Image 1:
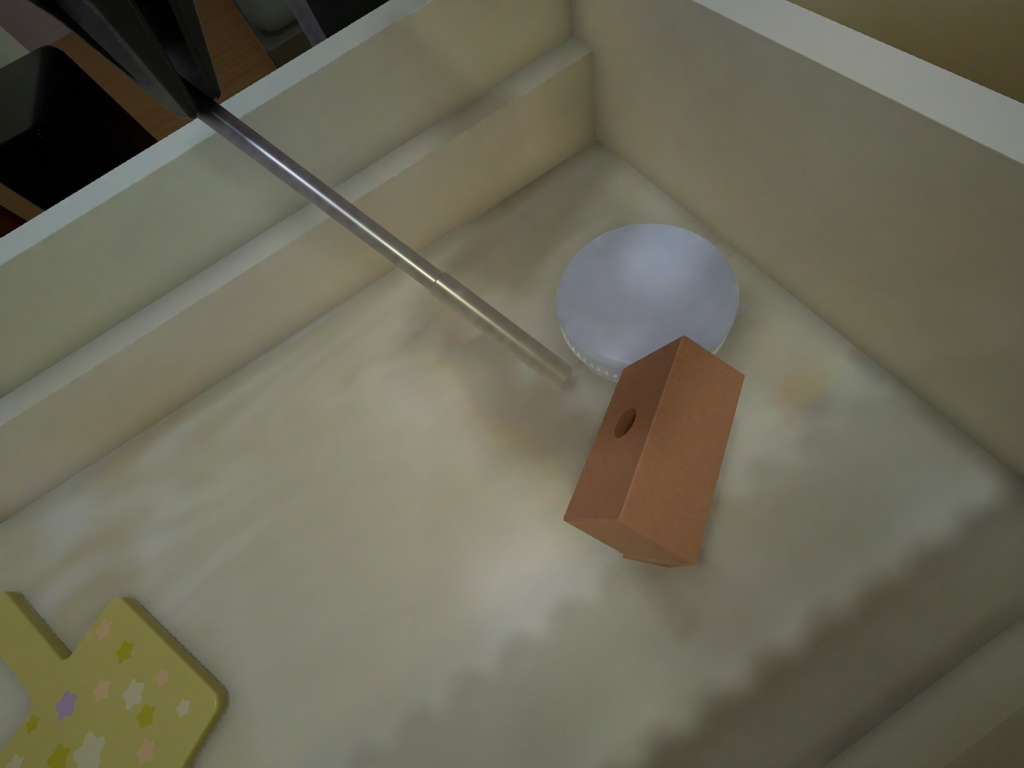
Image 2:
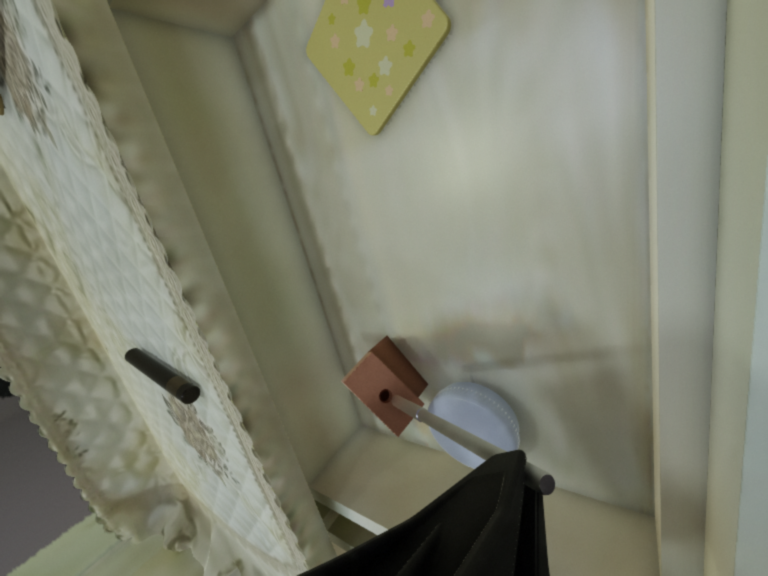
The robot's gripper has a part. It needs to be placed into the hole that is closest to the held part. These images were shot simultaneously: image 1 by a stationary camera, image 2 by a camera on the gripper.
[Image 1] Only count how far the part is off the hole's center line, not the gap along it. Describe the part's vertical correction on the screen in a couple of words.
Move it down
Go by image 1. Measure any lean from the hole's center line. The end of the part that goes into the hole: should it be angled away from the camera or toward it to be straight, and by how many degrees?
Away from the camera, 3°
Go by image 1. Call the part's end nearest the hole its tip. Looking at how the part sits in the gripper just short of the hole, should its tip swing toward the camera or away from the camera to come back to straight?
Its tip should swing 3° away from the camera.
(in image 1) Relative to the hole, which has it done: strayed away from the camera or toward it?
away
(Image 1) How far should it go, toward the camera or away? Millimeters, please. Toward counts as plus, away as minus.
+2.5 mm
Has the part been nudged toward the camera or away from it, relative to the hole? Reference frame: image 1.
Away from it
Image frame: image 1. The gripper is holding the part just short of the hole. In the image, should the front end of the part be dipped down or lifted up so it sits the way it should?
up
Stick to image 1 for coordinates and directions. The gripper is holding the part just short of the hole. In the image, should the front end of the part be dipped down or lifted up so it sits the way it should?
up
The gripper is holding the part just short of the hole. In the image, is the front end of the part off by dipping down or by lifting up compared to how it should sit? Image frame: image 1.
down
